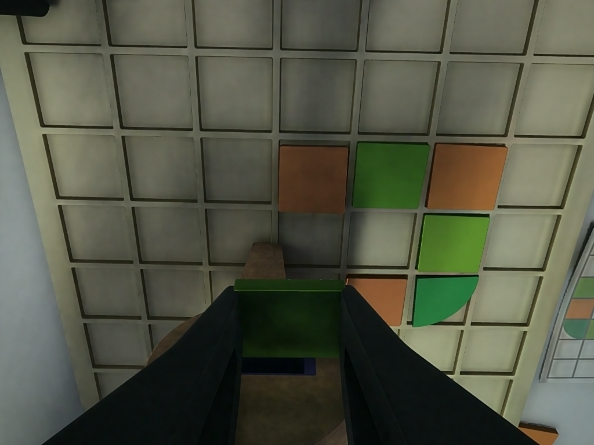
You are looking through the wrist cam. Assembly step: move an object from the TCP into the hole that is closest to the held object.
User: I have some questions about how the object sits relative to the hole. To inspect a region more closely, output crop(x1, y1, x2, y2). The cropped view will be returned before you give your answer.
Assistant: crop(70, 85, 430, 445)
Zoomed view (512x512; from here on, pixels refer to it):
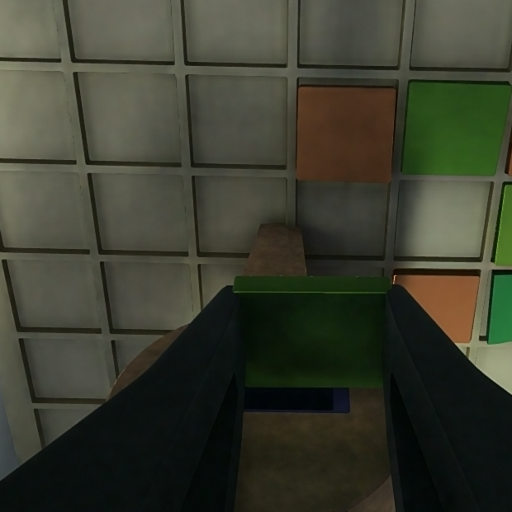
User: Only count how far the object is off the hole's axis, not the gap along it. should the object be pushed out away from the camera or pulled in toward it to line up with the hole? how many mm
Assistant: pushed out away from the camera, 4.4 mm
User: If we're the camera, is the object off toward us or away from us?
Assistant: toward us
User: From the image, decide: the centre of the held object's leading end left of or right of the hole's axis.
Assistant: Right
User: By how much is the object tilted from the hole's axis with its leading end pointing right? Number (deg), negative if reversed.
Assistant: 1
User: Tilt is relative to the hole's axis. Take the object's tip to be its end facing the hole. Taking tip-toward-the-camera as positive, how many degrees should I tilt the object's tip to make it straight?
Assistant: 13 degrees
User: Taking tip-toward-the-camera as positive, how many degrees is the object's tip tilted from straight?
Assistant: -13 degrees
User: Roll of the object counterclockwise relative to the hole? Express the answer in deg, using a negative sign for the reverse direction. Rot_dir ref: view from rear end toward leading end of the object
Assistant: 1
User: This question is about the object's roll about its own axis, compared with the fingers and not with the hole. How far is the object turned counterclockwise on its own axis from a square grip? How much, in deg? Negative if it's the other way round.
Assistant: 0
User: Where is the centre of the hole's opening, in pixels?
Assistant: (260, 397)
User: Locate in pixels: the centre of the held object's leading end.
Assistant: (314, 379)
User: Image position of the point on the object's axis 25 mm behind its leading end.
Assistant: (315, 288)
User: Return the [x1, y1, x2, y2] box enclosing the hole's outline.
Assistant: [183, 384, 334, 410]
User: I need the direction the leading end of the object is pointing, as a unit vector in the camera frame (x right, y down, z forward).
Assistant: [-0.02, 0.77, 0.64]
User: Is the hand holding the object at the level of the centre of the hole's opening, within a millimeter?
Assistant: No
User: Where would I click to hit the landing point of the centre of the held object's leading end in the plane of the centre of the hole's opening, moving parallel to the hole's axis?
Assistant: (313, 412)
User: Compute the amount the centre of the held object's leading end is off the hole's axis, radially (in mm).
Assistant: 11.3 mm
